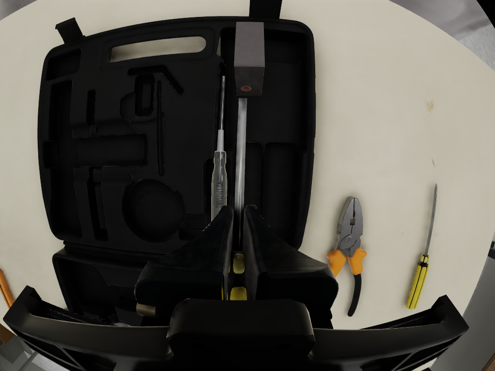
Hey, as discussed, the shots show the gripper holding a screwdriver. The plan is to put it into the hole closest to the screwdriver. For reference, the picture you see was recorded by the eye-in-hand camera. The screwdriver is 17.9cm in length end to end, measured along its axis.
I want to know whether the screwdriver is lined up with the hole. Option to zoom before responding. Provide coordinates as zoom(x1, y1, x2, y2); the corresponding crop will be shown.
zoom(190, 70, 290, 170)
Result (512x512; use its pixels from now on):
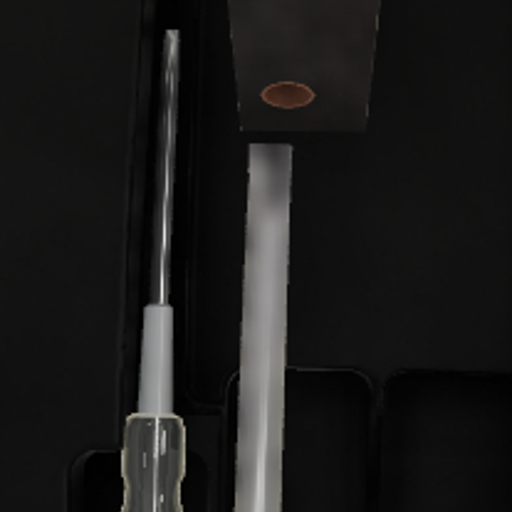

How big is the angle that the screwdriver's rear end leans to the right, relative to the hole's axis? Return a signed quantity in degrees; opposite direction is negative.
-1

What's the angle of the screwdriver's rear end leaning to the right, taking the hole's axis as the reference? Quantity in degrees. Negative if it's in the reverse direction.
-1

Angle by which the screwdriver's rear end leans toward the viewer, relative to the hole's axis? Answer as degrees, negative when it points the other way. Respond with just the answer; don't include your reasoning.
3

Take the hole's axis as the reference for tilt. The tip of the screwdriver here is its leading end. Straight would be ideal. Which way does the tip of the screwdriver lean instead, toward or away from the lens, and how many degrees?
Away from the lens, 3°

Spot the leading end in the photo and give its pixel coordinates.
(270, 146)

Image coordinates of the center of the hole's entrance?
(287, 95)

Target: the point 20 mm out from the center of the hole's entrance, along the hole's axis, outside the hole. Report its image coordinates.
(285, 242)

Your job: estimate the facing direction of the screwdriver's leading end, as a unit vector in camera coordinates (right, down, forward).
[0.03, -0.99, 0.15]

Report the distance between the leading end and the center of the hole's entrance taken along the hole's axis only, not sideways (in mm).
7.2 mm

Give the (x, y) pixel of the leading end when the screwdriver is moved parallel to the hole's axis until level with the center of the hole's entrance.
(272, 95)
